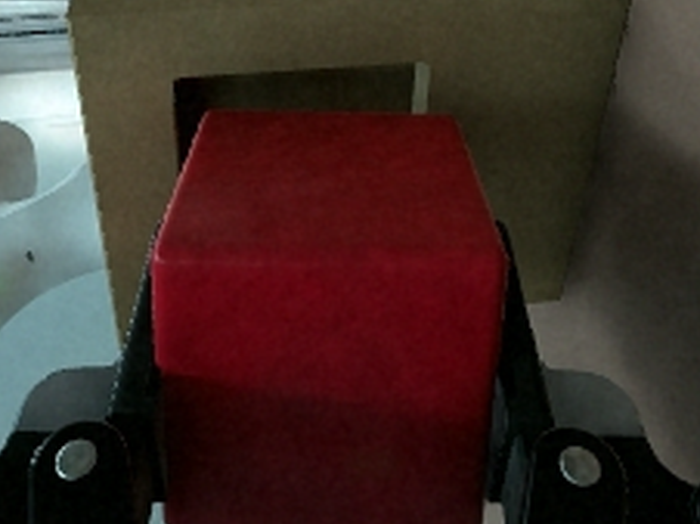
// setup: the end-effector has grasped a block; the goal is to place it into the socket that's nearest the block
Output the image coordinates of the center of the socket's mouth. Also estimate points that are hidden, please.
(302, 172)
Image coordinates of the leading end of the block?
(328, 221)
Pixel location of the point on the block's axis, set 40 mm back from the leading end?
(327, 359)
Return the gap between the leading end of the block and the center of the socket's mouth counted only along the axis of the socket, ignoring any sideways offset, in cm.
1.29 cm
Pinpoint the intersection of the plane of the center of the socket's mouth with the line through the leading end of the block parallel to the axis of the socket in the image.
(319, 178)
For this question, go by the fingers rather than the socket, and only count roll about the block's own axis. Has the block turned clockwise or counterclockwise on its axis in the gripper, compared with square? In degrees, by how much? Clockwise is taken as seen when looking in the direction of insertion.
0°
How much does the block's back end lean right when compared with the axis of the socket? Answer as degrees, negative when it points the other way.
-6
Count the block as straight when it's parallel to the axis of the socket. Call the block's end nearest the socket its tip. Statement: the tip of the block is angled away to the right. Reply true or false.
true
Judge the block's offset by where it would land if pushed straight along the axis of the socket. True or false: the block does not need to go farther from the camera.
True
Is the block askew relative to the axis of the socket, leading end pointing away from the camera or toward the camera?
Away
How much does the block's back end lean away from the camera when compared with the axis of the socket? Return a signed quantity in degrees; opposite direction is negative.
-15
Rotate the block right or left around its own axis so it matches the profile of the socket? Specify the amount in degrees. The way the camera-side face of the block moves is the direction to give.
Left, 1°
